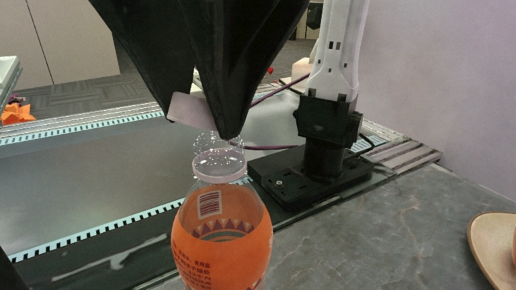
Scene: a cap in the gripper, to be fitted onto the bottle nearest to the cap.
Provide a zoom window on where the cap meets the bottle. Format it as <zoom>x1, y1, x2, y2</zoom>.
<zoom>130, 70, 280, 220</zoom>
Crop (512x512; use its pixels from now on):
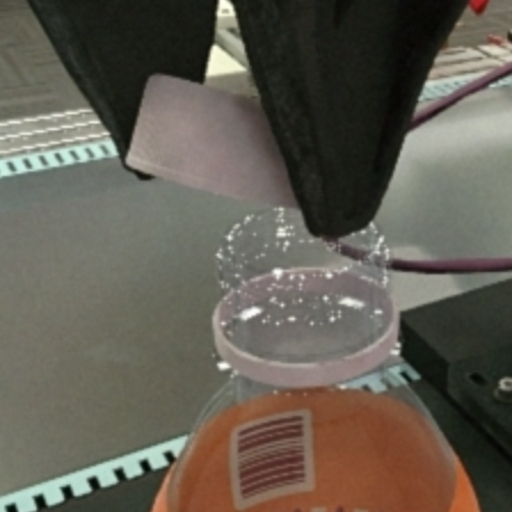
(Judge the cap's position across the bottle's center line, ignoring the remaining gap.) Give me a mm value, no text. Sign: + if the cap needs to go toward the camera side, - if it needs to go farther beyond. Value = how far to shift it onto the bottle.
6
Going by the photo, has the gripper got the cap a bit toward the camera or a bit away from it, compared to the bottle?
A bit away from the camera, 6 mm.
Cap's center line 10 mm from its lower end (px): [241, 123]
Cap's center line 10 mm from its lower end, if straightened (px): [221, 125]
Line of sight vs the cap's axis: 85 deg
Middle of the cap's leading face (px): [226, 186]
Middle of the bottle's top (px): [303, 239]
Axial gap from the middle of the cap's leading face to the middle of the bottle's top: 7 mm
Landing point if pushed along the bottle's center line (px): [230, 227]
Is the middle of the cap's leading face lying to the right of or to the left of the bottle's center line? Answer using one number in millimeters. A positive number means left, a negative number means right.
11
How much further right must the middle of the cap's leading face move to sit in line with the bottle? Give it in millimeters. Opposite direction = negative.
11
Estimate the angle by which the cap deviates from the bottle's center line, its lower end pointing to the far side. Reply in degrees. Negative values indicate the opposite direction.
-20
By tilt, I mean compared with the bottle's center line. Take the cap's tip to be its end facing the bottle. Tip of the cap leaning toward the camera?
Yes
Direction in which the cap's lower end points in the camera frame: [-0.25, 0.96, 0.10]
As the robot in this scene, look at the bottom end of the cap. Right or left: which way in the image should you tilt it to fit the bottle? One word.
right
